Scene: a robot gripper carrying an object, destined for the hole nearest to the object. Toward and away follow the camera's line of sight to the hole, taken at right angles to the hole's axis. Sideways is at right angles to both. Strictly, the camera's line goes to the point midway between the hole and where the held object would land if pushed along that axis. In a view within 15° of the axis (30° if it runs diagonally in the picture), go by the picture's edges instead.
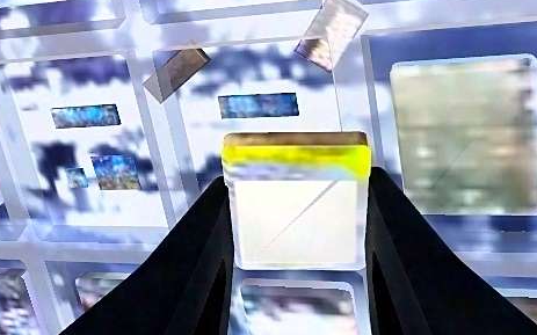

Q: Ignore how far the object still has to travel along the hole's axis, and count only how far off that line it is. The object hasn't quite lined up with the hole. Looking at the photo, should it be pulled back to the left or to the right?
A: It should be pulled back to the left.

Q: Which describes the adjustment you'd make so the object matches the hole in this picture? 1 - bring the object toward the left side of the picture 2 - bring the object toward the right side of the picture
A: 1

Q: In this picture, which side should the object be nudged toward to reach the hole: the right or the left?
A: It should be nudged toward the left.

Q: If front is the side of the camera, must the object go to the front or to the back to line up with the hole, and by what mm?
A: To the front, 0.7 mm.

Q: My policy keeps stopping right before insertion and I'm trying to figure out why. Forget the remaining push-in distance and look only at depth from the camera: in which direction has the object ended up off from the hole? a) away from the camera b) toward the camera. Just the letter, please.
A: a

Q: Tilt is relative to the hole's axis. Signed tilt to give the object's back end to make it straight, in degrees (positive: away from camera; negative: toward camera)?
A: -7°

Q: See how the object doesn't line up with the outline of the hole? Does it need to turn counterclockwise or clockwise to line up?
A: counterclockwise

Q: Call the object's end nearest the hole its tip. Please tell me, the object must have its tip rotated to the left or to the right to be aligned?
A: To the right.

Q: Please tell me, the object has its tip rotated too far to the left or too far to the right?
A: Too far to the left.
